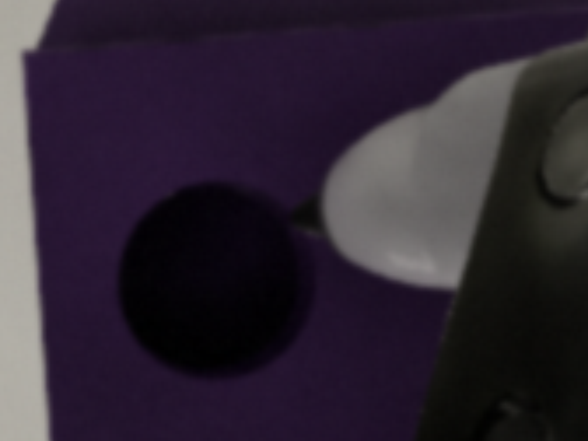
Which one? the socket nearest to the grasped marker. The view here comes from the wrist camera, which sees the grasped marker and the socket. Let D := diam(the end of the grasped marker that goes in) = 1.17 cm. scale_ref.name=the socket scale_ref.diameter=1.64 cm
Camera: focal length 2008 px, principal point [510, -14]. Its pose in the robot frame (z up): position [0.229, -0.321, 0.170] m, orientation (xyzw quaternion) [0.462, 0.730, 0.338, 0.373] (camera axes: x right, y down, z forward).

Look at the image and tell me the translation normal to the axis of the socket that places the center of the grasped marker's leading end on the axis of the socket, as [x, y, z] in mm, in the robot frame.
[2.2, -4.0, 6.4]

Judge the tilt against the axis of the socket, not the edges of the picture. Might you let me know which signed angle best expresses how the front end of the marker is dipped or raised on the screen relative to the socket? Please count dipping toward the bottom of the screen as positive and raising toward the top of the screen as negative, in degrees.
+3°

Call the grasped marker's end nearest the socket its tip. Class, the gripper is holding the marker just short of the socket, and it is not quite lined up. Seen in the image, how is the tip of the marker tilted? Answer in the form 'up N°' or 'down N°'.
down 3°

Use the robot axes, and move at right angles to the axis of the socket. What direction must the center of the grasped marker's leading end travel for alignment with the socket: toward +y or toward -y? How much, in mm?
4.0 mm -y

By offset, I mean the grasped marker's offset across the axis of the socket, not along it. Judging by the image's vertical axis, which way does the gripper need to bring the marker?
Down

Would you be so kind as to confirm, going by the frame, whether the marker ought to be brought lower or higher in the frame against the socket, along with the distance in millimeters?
Lower, 5.1 mm

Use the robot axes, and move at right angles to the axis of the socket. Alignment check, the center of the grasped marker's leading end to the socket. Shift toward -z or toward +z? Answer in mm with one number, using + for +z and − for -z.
6.4

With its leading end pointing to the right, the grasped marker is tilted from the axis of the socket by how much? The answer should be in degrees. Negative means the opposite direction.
-24

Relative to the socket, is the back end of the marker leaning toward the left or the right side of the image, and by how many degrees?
Toward the right side, 24 degrees

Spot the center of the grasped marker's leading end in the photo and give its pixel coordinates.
[307, 215]

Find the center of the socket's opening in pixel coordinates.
[218, 279]

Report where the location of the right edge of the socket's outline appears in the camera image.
[316, 279]

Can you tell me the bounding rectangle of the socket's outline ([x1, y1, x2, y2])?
[118, 181, 315, 378]

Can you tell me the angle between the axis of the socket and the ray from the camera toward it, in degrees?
4

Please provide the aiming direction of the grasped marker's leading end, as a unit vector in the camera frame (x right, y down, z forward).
[-0.58, 0.16, 0.80]

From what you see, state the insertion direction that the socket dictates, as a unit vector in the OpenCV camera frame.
[-0.20, 0.13, 0.97]

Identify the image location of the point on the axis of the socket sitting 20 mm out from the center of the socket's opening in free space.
[235, 283]

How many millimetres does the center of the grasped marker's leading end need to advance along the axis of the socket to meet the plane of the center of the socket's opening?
Unclear when looking along the axis: probably 11 to 29 mm. A side view would help.

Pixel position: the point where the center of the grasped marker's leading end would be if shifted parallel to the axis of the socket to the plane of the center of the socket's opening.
[290, 218]

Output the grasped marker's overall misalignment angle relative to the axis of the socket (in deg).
24
